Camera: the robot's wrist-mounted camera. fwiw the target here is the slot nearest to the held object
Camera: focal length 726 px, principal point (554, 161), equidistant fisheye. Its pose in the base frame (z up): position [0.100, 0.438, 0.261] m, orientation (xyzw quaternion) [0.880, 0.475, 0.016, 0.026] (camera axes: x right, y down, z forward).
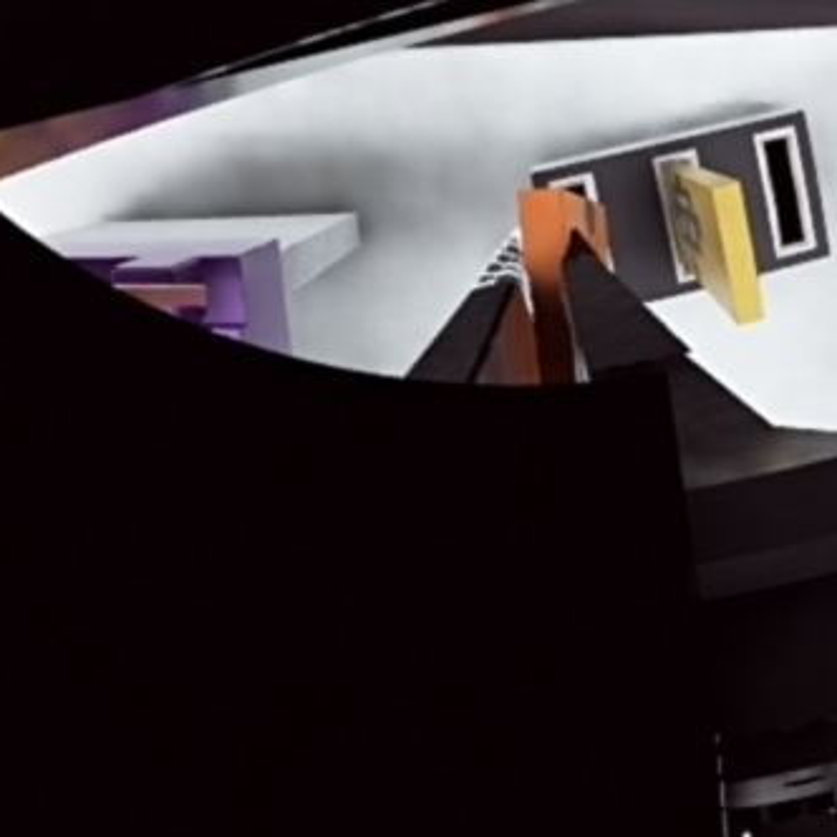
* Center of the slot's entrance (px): (584, 240)
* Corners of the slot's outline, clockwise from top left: (555, 186), (587, 179), (612, 293), (580, 300)
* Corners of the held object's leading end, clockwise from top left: (579, 206), (604, 204), (614, 325), (589, 326)
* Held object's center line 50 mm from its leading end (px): (577, 278)
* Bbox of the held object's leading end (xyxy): [579, 204, 614, 326]
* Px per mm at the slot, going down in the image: 3.1
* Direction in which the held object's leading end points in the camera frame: [0.14, 0.09, 0.99]

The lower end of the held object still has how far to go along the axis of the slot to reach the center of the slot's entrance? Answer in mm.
Unclear from nearly end-on: about 12 to 36 mm. A look from the side would settle it.
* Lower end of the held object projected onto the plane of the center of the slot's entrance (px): (591, 247)

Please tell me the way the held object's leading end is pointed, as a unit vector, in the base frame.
[0.20, 0.04, -0.98]

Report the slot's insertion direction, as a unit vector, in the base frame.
[0.00, 0.00, -1.00]

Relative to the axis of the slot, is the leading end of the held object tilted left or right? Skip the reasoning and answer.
Right

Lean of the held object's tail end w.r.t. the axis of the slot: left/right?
Left

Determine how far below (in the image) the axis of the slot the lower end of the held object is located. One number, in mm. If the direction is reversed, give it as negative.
2.2

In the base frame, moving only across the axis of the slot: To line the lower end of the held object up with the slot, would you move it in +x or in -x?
-x

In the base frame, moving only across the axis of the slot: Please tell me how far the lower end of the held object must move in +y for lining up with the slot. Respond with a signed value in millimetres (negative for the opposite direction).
-0.7

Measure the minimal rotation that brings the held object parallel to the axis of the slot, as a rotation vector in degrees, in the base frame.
[-2, 12, 0]

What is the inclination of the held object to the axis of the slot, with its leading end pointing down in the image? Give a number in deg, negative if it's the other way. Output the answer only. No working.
9

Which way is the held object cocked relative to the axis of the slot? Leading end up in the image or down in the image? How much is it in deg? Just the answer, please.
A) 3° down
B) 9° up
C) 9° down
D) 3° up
C

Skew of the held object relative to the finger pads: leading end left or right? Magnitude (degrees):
0°

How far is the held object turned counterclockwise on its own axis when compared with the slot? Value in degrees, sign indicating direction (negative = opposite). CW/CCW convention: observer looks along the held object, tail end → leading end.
-7

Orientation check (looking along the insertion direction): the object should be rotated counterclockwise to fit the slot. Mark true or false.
True
